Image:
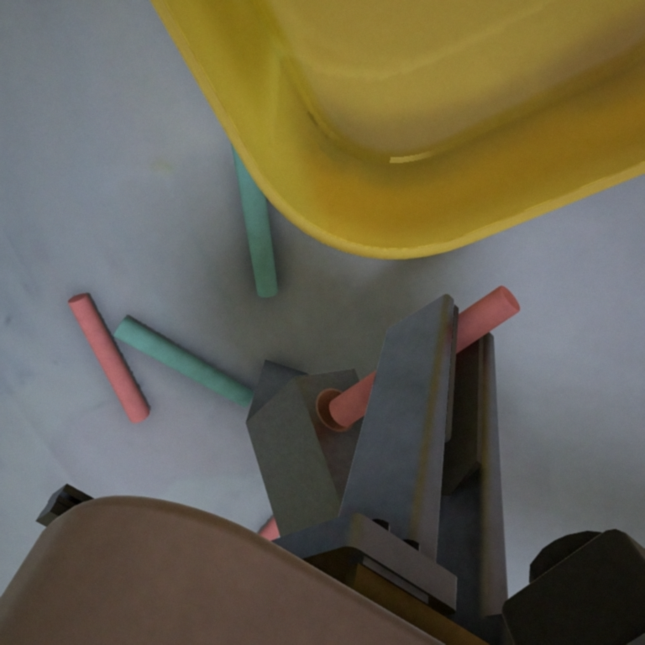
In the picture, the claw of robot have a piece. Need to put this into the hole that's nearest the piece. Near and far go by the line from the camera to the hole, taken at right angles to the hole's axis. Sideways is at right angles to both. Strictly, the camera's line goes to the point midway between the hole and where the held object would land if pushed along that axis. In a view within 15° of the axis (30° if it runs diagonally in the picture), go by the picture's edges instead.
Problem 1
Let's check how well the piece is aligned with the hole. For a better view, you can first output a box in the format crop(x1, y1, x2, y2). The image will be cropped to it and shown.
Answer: crop(280, 360, 380, 460)
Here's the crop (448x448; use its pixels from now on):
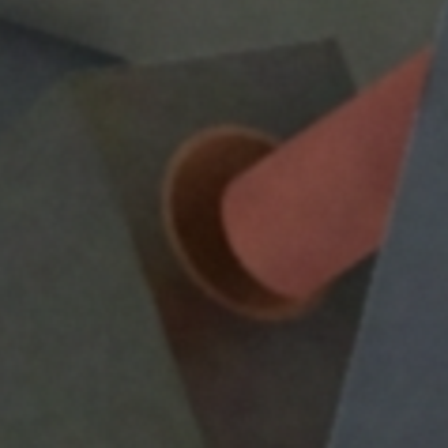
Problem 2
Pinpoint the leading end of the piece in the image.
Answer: (269, 237)
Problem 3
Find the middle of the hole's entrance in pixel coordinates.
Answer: (252, 221)
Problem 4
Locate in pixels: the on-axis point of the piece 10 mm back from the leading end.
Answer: (356, 178)
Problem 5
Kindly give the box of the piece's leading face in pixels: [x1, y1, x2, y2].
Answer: [219, 177, 317, 298]
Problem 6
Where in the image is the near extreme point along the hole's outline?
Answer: (192, 265)
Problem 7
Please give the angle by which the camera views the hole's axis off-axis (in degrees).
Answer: 39
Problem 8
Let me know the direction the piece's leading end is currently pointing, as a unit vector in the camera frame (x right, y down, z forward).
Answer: [-0.66, 0.54, 0.52]
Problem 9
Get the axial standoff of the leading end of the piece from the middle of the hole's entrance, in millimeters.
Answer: 3
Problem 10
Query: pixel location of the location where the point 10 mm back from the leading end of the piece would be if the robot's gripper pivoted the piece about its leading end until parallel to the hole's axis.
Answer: (335, 188)
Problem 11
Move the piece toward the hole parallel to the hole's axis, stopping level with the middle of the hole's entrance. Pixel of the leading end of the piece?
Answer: (250, 251)
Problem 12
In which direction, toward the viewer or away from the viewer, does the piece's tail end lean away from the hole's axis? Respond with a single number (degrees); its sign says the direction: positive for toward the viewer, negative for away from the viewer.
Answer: -15
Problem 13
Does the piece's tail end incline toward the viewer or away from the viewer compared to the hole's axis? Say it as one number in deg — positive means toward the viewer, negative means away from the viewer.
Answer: -15
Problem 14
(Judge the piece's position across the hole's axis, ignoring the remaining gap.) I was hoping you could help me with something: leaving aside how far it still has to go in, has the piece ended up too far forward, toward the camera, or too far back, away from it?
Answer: forward
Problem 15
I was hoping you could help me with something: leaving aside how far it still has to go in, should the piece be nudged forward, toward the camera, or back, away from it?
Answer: back
